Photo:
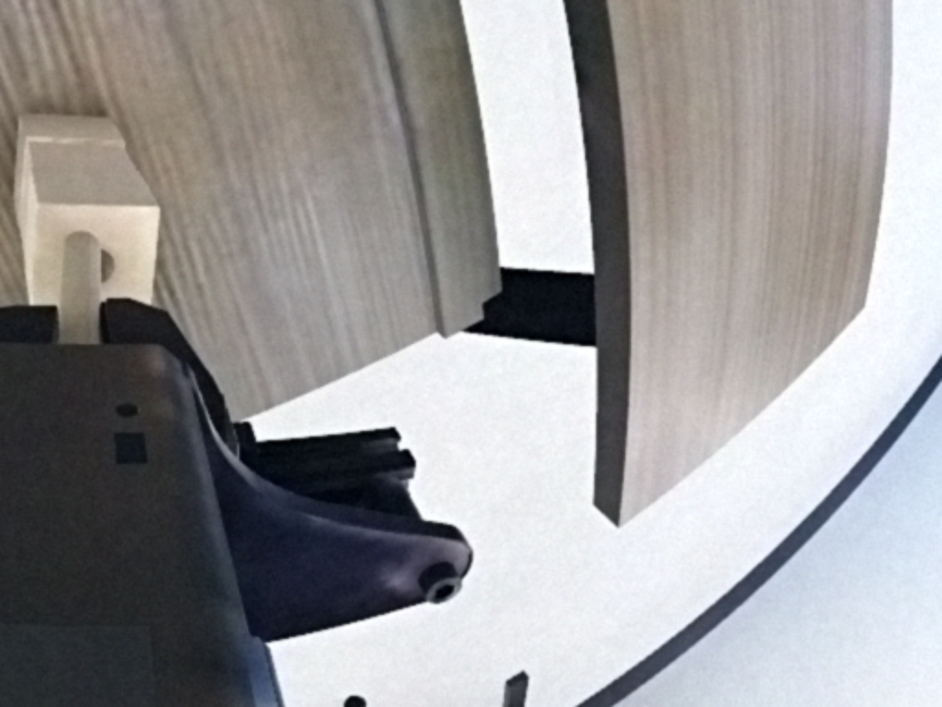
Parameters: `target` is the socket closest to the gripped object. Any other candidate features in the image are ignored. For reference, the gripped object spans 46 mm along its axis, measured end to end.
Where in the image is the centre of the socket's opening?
[94, 266]
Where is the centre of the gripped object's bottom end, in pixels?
[81, 246]
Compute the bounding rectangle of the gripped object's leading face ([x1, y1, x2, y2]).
[62, 230, 100, 262]
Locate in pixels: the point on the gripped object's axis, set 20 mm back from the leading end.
[80, 294]
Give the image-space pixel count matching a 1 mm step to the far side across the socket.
3.7
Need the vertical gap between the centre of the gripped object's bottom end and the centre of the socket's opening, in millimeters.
3
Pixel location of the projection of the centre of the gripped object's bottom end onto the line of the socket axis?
[96, 272]
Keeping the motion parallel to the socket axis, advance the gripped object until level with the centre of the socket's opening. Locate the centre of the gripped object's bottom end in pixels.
[79, 241]
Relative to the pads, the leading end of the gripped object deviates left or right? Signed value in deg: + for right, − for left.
0
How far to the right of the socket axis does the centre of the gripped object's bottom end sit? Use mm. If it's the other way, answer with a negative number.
-1
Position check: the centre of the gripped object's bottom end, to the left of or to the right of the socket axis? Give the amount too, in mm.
1 mm left
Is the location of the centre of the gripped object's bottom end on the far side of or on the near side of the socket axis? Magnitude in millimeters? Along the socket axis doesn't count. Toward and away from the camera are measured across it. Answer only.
8 mm to the near side
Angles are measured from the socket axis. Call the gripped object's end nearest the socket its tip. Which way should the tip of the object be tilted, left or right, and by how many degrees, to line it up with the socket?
Left, 9 degrees
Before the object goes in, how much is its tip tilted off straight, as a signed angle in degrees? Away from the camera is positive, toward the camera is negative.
-3°
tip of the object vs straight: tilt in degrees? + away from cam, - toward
-3°
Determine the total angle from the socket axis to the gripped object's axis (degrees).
10
